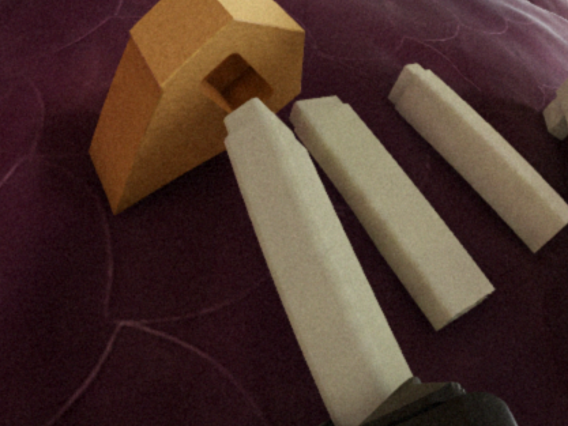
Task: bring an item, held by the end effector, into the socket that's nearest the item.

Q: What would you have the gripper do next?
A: Tilt the item's rear end 11° right and 4° away from the camera, pivoting on its leading end. Move the item 2.1 mm right and 0.7 mm away from the camera. Then guide it straight in.

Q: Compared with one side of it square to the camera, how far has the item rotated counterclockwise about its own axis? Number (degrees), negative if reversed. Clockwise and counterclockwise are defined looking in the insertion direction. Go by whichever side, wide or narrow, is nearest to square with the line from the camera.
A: 18
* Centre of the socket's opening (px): [238, 89]
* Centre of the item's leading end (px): [260, 127]
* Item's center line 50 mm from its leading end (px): [301, 227]
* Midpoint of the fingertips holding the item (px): [391, 407]
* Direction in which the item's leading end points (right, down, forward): [-0.42, -0.86, 0.29]
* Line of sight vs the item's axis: 50°
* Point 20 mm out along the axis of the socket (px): [259, 116]
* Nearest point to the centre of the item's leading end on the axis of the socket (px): [265, 124]
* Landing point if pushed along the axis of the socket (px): [233, 91]
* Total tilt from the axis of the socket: 12°
